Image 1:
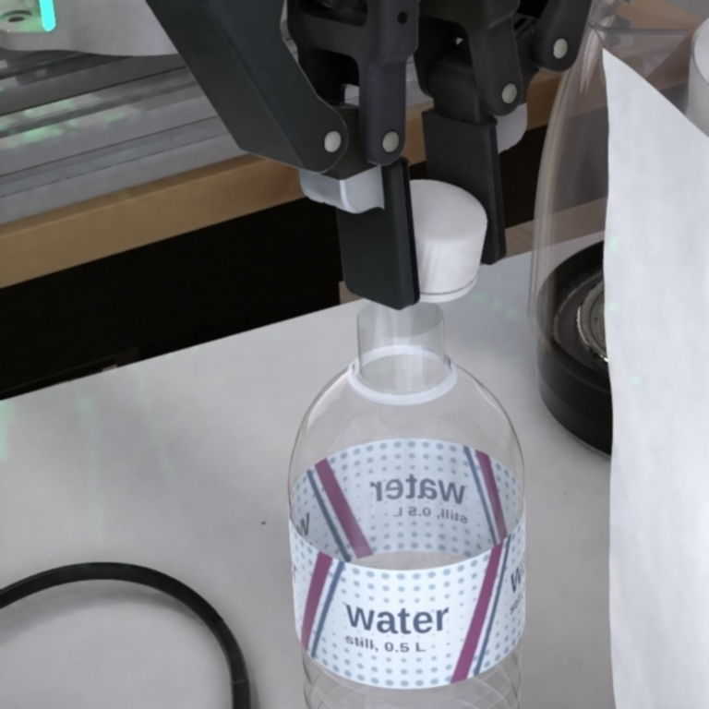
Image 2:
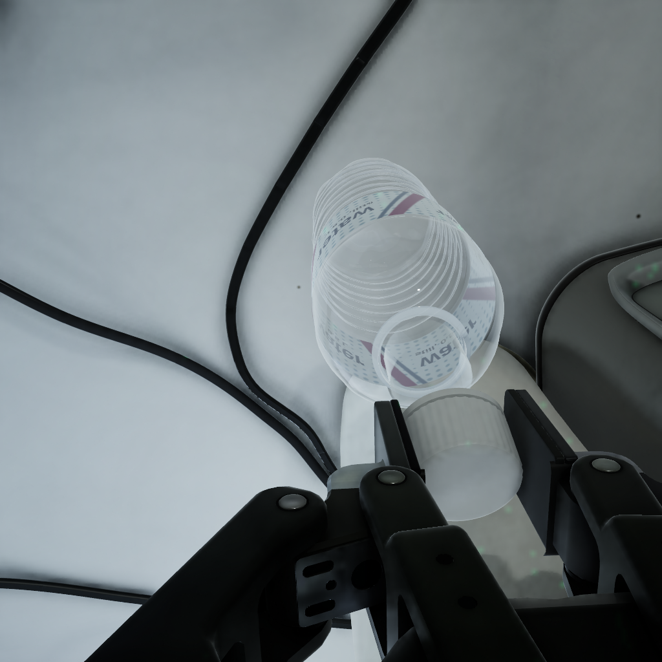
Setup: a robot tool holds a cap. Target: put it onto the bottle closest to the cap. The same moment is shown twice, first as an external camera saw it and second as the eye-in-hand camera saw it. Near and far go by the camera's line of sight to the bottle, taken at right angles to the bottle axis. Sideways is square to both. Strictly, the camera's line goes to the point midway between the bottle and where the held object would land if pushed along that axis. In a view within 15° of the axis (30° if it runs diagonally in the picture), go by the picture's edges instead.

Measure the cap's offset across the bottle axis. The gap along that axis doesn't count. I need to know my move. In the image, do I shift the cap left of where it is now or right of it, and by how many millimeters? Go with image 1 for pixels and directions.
Left of it, 6.1 mm
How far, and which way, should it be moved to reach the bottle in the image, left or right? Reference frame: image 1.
6.1 mm left
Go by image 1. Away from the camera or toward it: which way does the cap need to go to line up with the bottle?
away
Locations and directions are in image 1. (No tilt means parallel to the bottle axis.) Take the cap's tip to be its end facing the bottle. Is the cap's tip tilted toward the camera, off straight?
No.
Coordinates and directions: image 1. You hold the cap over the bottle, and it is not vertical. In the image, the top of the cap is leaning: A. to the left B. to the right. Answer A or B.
B
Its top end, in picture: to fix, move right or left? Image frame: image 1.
left
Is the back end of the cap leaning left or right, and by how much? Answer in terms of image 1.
Right, 10°
